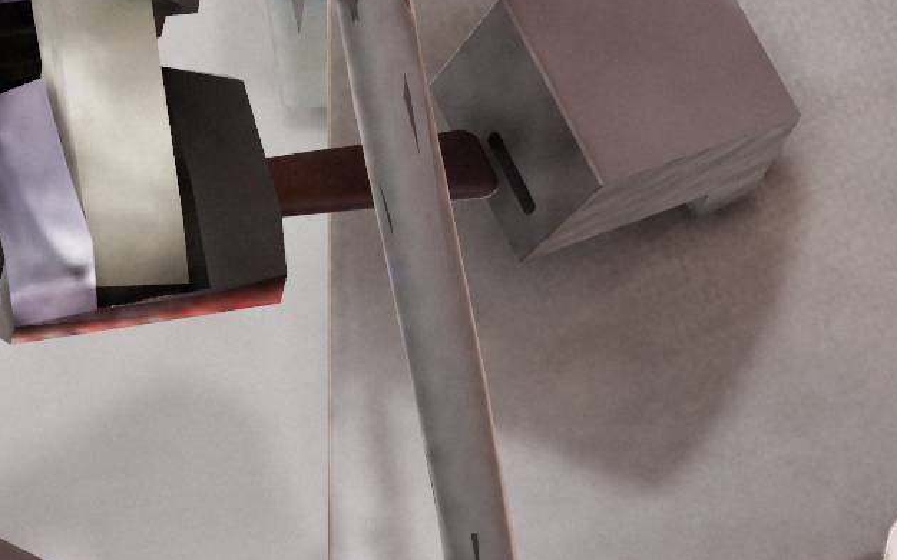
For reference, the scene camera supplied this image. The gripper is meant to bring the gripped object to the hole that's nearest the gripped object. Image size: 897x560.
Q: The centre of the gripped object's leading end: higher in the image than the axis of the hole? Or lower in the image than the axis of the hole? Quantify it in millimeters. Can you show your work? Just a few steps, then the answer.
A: Leading end at (487, 161), hole at (511, 172)
Gap along the axis ≈ 2.6 mm
Pushed straight in, it lands at (500, 157)
Its miss has a component of 18.4 px toward the top of the picture
Scale that way ≈ 6.08 px/mm
Offset = 18.4 / 6.08 = 3.0 mm
Answer: 3.0 mm higher
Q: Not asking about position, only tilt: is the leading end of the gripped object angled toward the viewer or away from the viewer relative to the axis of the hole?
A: Toward
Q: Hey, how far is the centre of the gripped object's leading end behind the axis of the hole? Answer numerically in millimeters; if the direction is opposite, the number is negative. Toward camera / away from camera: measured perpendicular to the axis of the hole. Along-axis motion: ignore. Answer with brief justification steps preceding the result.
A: Leading end at (487, 161), hole at (511, 172)
Gap along the axis ≈ 2.6 mm
Pushed straight in, it lands at (500, 157)
Its miss has a component of 5.5 px away from the viewer
Scale that way ≈ 3.39 px/mm
Offset = 5.5 / 3.39 = 1.6 mm
Answer: 1.6
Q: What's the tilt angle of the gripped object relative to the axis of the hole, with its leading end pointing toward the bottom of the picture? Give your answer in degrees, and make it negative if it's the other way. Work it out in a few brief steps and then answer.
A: Leading end at (487, 161)
30 mm back along its center line: (319, 182)
If it were straight, that would be at (335, 210)
The difference has a component of 32.6 px toward the top of the picture
At about 6.36 px/mm, that's 32.6 / 6.36 = 5.1 mm
Its rear end leans asin(5.1 / 30) = 10° that way, so its leading end points toward the bottom of the picture
Answer: 10
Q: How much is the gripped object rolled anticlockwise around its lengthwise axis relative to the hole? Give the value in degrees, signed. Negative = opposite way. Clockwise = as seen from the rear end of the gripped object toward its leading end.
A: 16
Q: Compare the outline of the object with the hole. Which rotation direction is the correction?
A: Clockwise
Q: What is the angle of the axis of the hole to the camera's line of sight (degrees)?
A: 56
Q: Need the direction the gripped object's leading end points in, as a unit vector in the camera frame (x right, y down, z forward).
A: [0.91, -0.14, 0.39]
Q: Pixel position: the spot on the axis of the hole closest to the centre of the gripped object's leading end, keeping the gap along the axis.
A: (498, 177)
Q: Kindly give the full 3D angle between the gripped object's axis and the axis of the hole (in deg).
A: 12
